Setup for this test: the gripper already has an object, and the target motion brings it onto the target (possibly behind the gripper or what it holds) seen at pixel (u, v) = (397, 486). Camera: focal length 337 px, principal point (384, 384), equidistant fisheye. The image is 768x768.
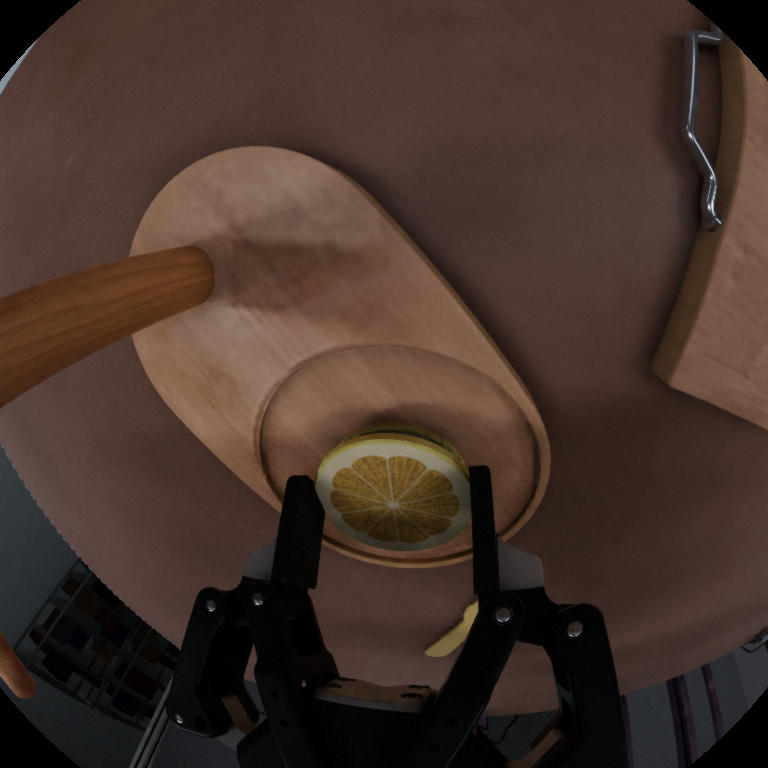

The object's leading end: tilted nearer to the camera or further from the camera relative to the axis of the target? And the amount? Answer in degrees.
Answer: 0 degrees
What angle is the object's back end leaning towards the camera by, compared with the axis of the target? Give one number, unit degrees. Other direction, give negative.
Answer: 0
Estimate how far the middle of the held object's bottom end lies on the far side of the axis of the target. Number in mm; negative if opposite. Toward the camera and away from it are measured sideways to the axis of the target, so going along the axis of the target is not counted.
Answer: -8.9
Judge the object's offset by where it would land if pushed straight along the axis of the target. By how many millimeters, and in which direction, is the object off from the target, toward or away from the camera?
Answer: 8.9 mm toward the camera
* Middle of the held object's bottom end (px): (394, 496)
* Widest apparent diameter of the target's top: 140 px
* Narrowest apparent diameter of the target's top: 99 px
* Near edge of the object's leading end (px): (406, 433)
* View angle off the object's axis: 47 degrees
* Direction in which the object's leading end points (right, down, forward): [0.16, -0.46, 0.88]
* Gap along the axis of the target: 14.6 mm
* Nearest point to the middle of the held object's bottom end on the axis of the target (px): (391, 512)
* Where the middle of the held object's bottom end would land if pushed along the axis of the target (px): (399, 470)
